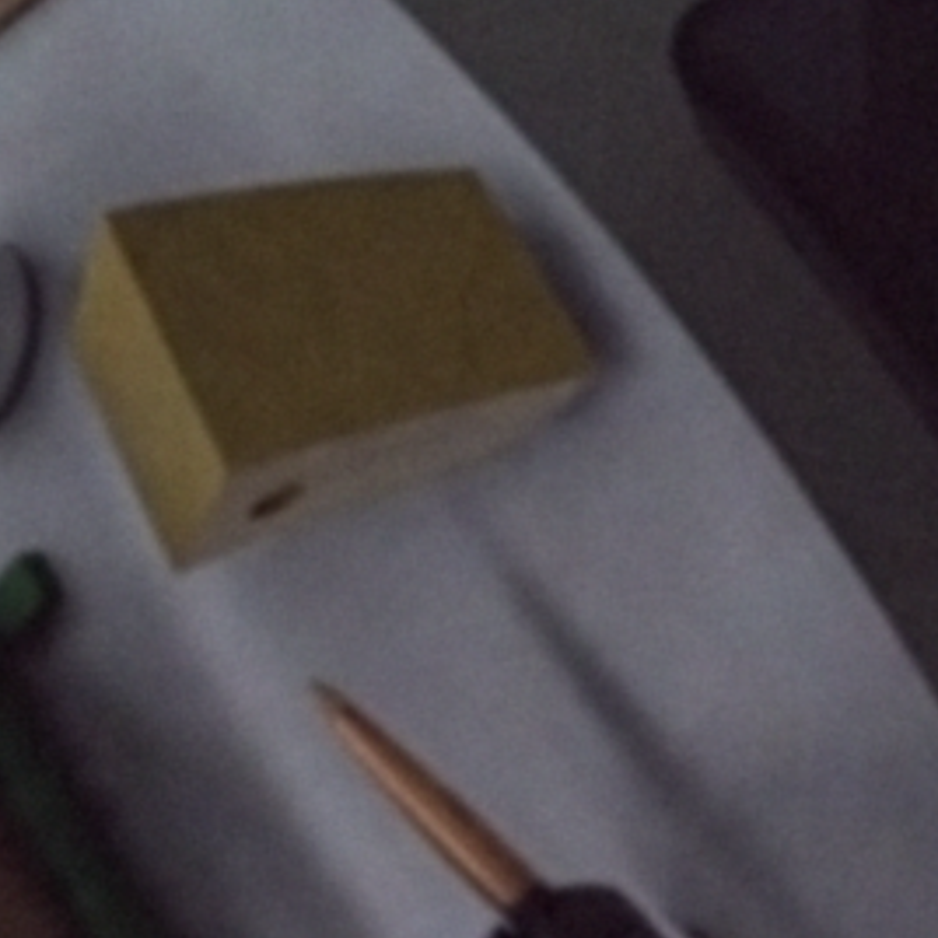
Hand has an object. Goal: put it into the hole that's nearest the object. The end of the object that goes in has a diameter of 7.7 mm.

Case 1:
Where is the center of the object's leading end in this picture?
[309, 680]
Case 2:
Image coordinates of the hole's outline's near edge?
[272, 492]
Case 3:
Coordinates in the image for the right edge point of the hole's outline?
[305, 486]
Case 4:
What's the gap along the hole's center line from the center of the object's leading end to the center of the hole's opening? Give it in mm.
22 mm
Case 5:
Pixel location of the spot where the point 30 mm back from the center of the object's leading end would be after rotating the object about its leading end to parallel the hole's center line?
[414, 874]
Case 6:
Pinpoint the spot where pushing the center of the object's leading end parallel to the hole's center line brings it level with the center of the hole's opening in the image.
[237, 540]
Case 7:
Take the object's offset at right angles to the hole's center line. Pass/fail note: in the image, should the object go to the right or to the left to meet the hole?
To the right
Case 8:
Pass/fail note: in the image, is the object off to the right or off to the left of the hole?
Off to the left
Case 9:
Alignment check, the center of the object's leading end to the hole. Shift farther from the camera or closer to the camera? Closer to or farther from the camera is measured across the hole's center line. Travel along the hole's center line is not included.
closer
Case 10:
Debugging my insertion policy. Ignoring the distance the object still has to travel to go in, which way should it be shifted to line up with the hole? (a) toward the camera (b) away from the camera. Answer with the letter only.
a
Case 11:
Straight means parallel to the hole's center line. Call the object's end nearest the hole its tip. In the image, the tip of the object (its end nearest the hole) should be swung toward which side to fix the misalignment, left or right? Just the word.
right
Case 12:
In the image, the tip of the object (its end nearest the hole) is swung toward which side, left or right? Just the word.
left
